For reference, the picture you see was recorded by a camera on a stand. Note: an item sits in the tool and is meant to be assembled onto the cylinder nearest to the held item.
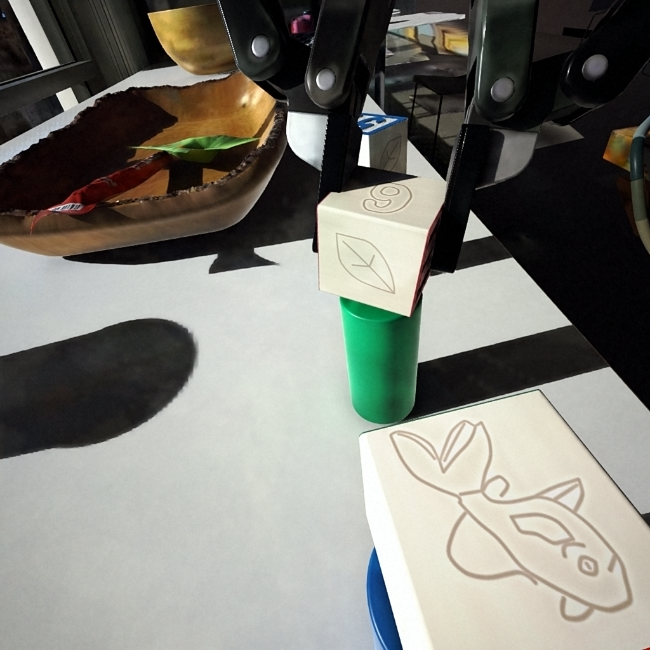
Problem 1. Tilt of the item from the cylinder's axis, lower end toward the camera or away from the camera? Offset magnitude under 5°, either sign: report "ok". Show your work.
If it were straight, the item would be seen about 55° from end-on
It's seen about 52° from end-on
Its top leans 55 - 52 = 3° toward the camera, so its lower end points away from the camera
So: ok
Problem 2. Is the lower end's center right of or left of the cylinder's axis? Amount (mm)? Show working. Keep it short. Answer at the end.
Lower end at [378, 277], cylinder at [380, 292]
Gap along the axis ≈ 6.2 mm
Pushed straight on, it lands at [379, 292]
Its miss has a component of 1.5 px left
Scale that way ≈ 2.91 px/mm
Offset = 1.5 / 2.91 = 0.5 mm
So: Left, 0.5 mm
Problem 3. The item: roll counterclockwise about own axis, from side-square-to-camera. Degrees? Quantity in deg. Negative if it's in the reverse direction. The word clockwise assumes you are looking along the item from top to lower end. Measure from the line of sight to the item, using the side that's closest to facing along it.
-15
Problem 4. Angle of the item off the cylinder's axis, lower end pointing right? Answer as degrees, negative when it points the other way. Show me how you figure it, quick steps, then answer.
Lower end at [378, 277]
30 mm back along its center line: [389, 193]
If it were straight, that would be at [377, 190]
The difference has a component of 12.0 px right
At about 3.6 px/mm, that's 12.0 / 3.6 = 3.3 mm
Its top leans asin(3.3 / 30) = 6° that way, so its lower end points left
So: -6
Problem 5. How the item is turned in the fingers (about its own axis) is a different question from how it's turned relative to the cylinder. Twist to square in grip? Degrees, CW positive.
-10°
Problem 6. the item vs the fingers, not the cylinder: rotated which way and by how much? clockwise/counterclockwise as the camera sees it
clockwise, 10°
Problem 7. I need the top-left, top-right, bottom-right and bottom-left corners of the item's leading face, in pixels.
[352, 244], [434, 265], [411, 319], [318, 291]
